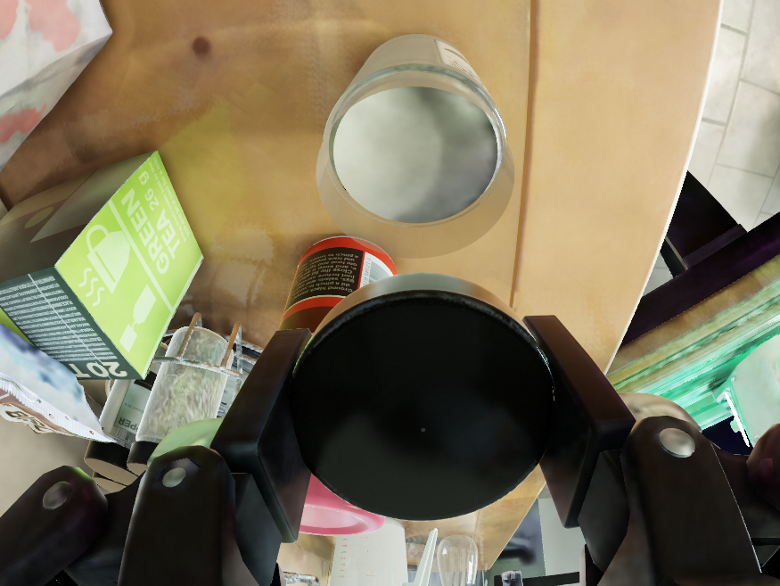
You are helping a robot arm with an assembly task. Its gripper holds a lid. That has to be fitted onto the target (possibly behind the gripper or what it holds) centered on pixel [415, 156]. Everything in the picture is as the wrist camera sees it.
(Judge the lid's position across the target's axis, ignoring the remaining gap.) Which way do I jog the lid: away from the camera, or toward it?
toward
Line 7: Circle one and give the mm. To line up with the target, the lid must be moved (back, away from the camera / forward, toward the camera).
Forward, toward the camera, 25.2 mm
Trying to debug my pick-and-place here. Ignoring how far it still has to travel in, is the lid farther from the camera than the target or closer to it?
Farther
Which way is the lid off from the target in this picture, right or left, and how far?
Right, 1.3 mm
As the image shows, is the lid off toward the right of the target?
Yes
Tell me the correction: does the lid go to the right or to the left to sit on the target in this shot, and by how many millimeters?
To the left, 1.3 millimeters
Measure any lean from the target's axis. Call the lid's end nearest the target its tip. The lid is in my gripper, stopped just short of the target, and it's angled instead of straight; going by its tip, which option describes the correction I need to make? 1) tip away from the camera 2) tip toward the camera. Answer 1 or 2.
2
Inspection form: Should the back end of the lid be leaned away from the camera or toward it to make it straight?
The back end should be leaned 28° away from the camera.
